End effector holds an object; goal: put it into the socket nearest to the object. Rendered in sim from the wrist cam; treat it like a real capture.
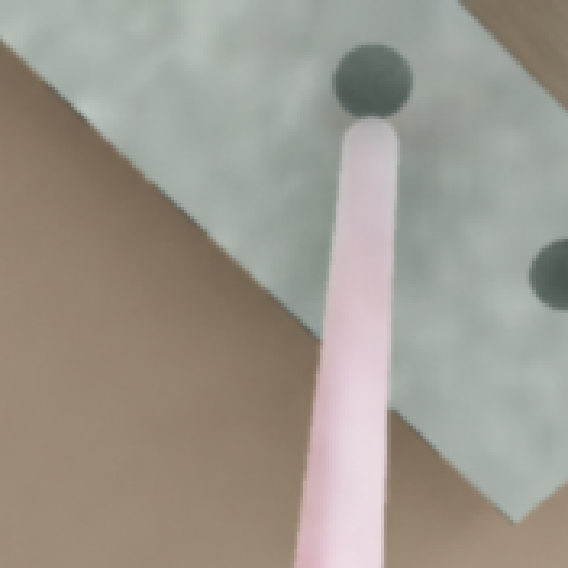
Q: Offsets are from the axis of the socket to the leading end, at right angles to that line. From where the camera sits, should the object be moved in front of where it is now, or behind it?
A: in front
